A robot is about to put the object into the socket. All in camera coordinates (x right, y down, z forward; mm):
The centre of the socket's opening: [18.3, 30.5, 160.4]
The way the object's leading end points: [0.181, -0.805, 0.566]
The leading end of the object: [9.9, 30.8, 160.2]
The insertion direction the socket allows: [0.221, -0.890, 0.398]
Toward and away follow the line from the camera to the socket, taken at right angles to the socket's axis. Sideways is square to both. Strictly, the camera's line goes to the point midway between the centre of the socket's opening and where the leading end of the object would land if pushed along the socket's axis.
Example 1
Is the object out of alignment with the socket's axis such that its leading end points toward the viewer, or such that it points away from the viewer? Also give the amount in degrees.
Away, 11 degrees

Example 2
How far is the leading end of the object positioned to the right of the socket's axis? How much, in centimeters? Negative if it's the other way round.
-0.81

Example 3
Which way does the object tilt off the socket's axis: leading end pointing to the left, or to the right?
Left

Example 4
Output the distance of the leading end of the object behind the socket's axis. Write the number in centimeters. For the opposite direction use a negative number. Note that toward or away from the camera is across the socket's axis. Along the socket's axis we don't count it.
-0.04
